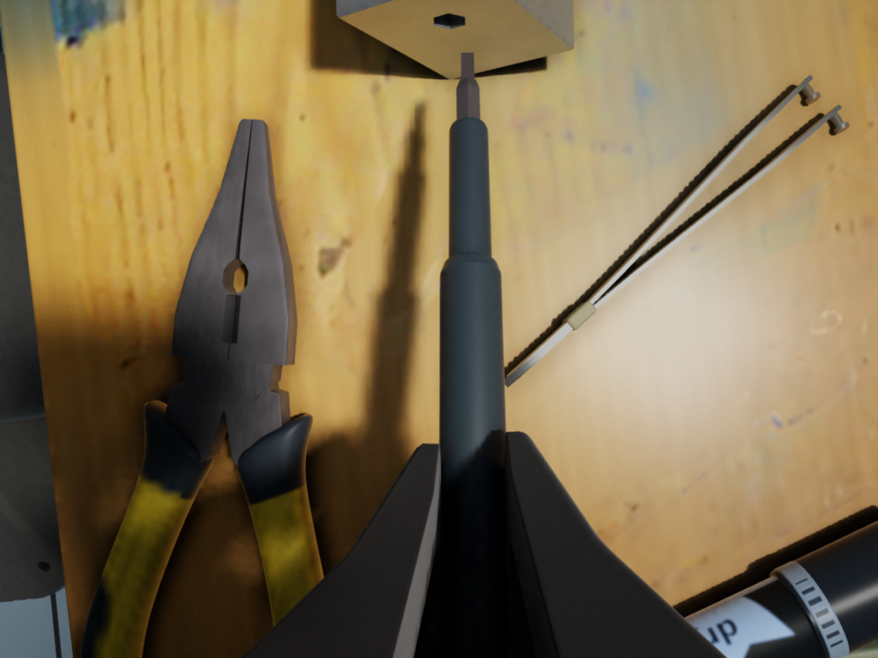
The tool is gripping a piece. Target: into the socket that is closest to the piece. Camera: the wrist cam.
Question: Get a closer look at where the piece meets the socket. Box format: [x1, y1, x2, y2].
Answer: [350, 0, 600, 250]
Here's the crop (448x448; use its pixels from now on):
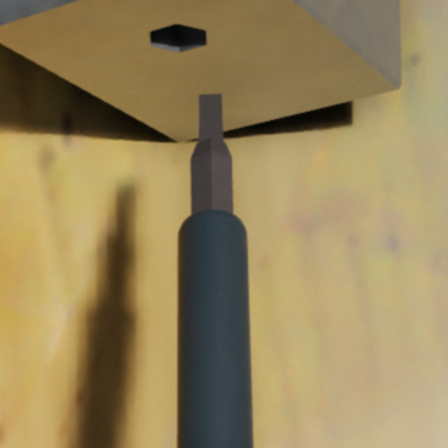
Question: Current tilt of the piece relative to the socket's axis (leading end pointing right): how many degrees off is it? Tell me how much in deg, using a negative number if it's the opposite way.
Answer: 0
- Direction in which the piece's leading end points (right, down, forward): [0.00, -0.92, 0.38]
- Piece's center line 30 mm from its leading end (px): [213, 332]
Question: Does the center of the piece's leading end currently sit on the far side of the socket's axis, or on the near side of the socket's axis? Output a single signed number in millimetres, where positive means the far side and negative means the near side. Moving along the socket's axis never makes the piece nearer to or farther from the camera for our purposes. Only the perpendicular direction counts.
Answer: -3
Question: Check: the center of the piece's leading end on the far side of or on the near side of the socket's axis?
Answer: Near side
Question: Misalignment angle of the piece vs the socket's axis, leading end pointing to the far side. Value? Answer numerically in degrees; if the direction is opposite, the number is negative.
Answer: 21
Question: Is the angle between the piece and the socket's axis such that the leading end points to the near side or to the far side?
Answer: Far side
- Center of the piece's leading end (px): [210, 95]
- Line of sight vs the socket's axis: 66°
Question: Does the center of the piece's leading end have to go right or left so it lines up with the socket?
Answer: Left
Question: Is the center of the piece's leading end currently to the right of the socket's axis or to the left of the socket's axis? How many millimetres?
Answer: Right, 3 mm
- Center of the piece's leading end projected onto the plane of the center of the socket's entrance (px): [209, 26]
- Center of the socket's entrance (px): [178, 38]
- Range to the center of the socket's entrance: 16.3 cm
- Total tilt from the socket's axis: 21°
